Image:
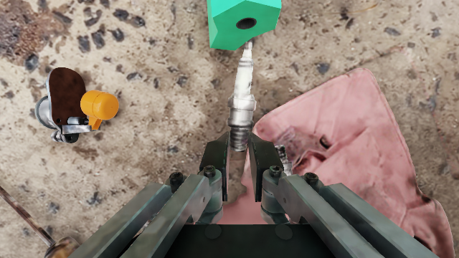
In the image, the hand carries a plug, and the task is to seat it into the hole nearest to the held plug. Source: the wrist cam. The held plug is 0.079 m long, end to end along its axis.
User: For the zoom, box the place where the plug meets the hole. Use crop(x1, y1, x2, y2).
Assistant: crop(170, 0, 320, 150)
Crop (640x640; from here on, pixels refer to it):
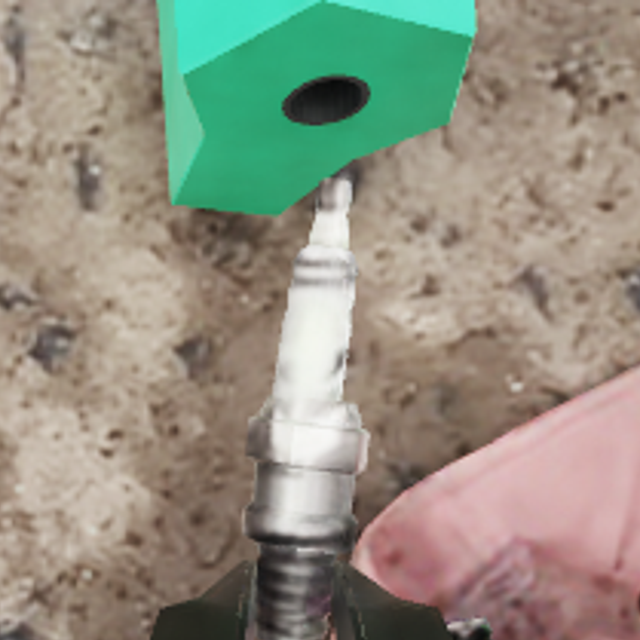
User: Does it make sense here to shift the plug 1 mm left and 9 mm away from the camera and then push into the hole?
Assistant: No. Tilt the plug's tail end 11.1° right and 5.9° toward the camera, pivoting on its leading end. Then make that move, and push it straight in.
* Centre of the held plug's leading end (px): [335, 183]
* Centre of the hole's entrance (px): [325, 101]
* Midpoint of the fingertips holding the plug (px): [293, 573]
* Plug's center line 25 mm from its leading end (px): [314, 341]
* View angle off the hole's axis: 62.4°
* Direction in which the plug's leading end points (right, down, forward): [0.12, -0.98, -0.18]
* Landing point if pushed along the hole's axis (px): [329, 70]
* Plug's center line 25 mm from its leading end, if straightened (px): [343, 339]
